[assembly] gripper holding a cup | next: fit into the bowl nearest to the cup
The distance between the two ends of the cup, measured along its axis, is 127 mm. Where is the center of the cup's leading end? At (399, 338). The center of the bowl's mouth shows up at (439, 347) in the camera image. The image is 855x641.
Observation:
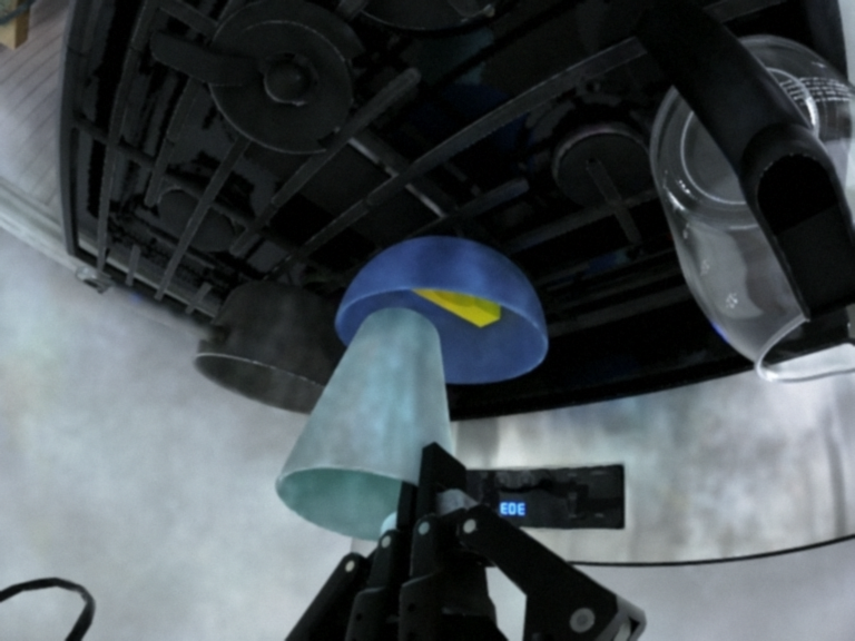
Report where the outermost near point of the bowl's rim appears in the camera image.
(454, 292)
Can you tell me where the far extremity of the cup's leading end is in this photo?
(396, 365)
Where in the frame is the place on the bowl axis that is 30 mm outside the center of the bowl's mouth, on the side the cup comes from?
(435, 382)
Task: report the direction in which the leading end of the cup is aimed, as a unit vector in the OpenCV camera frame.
[0.08, -0.61, 0.79]
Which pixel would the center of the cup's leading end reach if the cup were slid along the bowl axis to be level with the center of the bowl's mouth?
(402, 320)
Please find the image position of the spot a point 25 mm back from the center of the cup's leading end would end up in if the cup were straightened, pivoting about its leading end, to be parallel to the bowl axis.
(393, 371)
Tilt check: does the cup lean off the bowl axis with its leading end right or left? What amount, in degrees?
1° left
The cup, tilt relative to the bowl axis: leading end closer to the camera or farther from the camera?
farther
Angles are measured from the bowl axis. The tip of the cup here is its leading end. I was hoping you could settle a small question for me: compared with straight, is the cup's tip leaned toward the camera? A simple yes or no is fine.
No
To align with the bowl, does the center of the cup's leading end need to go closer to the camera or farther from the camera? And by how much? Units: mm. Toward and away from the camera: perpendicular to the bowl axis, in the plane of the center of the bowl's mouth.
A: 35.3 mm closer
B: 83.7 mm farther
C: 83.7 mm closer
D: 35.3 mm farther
D
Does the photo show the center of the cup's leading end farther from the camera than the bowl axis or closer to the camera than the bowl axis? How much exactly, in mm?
35.3 mm closer
